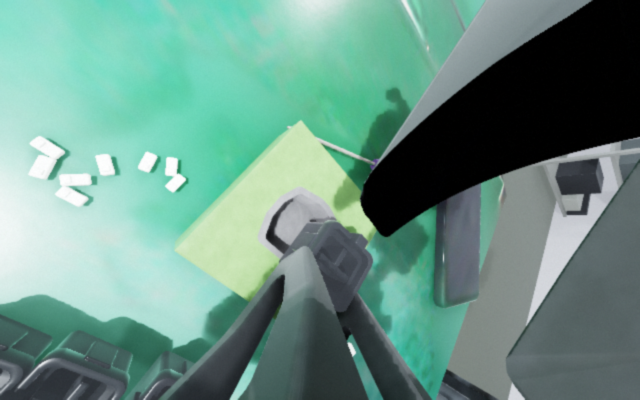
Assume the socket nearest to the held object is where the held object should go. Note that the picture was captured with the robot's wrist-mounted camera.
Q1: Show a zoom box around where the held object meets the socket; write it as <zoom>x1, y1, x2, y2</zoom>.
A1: <zoom>210, 140, 400, 330</zoom>
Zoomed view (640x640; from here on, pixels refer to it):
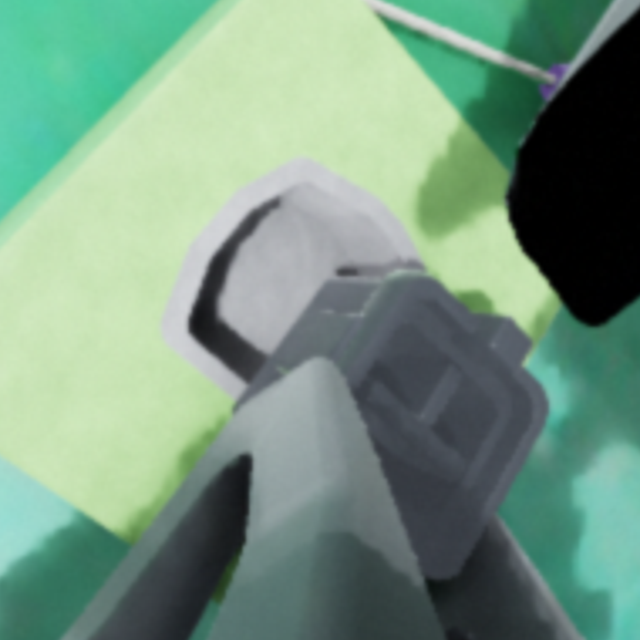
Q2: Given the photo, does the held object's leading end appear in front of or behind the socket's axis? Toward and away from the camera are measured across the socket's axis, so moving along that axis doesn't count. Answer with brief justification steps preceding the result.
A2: Leading end at (342, 396), socket at (314, 312)
Gap along the axis ≈ 2.3 mm
Pushed straight in, it lands at (335, 393)
Its miss has a component of 40.4 px away from the viewer
Scale that way ≈ 5.84 px/mm
Offset = 40.4 / 5.84 = 6.9 mm
Answer: behind
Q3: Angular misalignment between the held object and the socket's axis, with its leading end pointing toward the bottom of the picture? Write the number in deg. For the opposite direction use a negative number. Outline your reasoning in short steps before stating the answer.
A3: Leading end at (342, 396)
20 mm back along its center line: (421, 421)
If it were straight, that would be at (421, 423)
The difference has a component of 1.3 px toward the top of the picture
At about 8.19 px/mm, that's 1.3 / 8.19 = 0.2 mm
Its rear end leans asin(0.2 / 20) = 1° that way, so its leading end points toward the bottom of the picture
Answer: 1
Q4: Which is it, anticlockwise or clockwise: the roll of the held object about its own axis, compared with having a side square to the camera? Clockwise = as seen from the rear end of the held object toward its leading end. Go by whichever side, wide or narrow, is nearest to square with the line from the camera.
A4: clockwise
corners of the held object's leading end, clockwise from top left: (330, 268), (445, 378), (354, 523), (220, 417)
